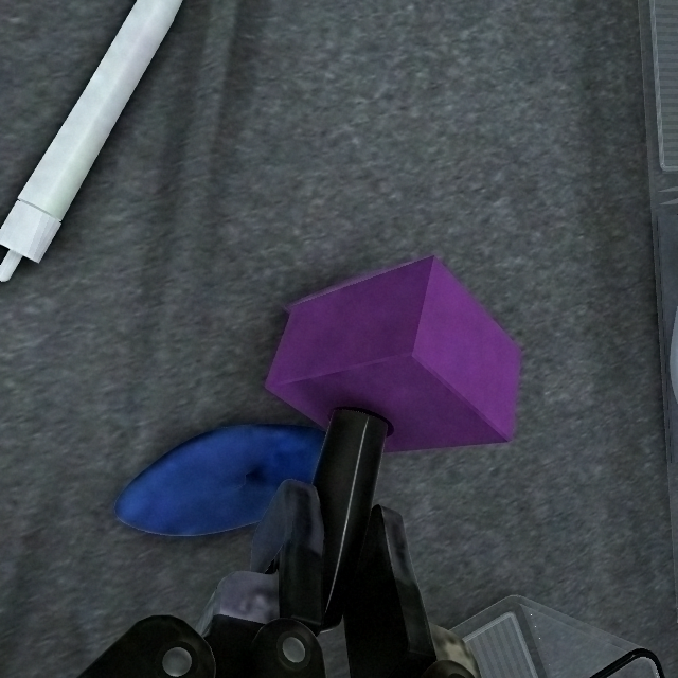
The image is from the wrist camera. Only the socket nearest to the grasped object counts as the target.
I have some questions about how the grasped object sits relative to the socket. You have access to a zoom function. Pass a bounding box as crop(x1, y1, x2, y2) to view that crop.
crop(220, 340, 490, 610)
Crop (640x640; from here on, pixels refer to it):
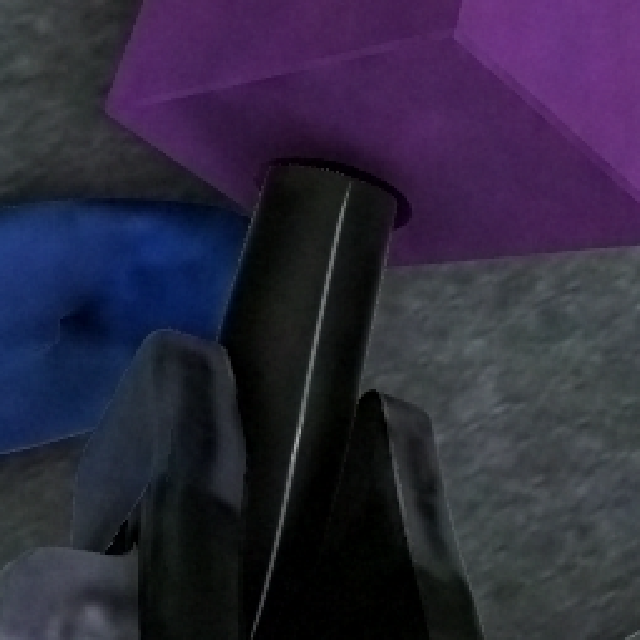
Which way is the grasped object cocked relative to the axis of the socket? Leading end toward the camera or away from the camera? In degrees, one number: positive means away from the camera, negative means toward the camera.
-13
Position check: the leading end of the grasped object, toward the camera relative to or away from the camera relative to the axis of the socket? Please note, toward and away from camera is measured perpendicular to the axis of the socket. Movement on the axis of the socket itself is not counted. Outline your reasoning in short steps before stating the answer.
Leading end at [332, 184], socket at [332, 196]
Gap along the axis ≈ 1.5 mm
Pushed straight in, it lands at [335, 172]
Its miss has a component of 24.3 px toward the camera
Scale that way ≈ 3.75 px/mm
Offset = 24.3 / 3.75 = 6.5 mm
So: Toward
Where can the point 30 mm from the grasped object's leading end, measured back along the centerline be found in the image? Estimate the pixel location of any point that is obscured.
[259, 473]
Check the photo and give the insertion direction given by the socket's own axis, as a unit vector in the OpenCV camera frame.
[0.25, -0.82, 0.51]
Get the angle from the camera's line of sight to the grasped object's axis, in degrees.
79 degrees
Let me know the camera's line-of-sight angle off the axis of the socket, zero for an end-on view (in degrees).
67 degrees
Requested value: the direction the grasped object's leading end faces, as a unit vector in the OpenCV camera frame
[0.25, -0.91, 0.31]
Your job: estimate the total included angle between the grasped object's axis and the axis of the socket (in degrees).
13 degrees
